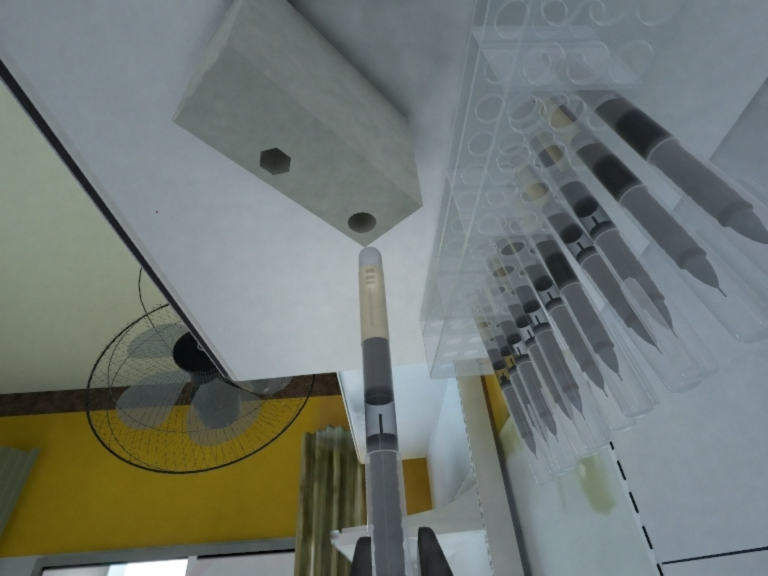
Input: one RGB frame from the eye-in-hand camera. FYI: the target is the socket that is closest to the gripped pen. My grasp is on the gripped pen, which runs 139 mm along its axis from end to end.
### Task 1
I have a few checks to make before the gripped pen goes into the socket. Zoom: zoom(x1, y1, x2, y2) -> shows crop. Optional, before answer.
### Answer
zoom(280, 180, 440, 340)
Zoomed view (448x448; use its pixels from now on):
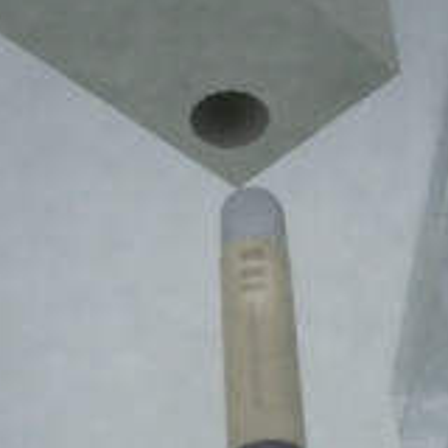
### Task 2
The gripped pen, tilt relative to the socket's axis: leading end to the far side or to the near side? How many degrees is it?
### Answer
0°
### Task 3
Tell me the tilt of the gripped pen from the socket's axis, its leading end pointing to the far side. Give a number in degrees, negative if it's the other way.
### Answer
0
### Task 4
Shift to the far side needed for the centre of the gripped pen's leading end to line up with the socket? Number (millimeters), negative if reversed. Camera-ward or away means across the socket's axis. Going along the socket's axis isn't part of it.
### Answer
-8.1
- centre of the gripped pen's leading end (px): (250, 202)
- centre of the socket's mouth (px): (230, 120)
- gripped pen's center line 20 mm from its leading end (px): (258, 310)
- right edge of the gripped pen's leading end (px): (281, 201)
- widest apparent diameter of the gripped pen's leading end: 60 px
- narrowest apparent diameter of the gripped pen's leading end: 40 px
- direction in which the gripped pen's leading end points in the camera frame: [-0.07, -0.79, 0.60]
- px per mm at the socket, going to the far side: 5.0
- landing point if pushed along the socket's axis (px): (248, 158)
